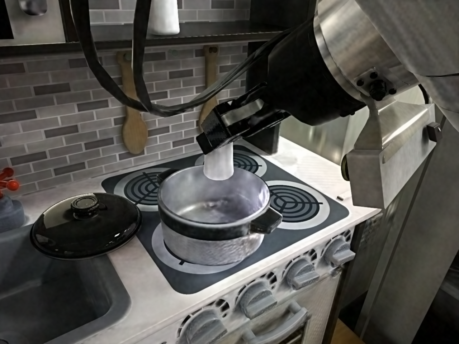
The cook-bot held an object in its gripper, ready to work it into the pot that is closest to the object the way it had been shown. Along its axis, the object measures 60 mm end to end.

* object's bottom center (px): (218, 173)
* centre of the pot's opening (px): (214, 189)
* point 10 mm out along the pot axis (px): (214, 182)
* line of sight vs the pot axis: 57.7°
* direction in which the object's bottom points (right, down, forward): [-0.03, 0.87, 0.49]
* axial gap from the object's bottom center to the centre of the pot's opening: 0.72 cm
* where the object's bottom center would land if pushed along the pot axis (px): (218, 179)
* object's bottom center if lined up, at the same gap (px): (214, 184)
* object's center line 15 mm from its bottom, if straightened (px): (218, 162)
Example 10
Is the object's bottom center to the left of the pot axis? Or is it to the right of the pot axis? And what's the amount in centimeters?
0.42 cm right
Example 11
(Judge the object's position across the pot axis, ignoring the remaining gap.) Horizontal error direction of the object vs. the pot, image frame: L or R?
R
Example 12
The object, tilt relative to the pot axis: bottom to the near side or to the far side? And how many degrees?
0.1° to the far side
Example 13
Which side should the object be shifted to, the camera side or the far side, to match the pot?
The camera side, 23.6 mm.
